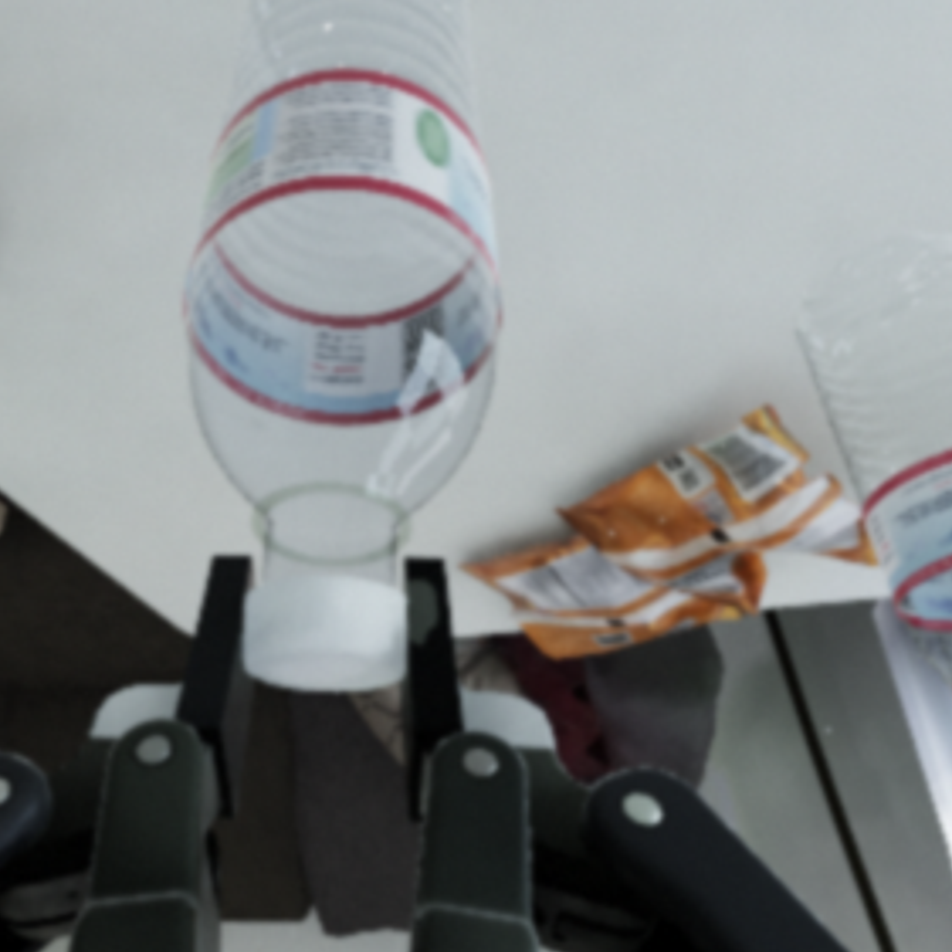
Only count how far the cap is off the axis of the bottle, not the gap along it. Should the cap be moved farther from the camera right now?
No
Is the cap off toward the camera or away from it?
away
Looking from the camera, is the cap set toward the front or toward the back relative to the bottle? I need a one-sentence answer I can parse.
It is set toward the back.
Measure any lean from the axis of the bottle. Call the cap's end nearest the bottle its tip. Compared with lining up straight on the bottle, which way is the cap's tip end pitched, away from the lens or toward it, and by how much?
Toward the lens, 5°
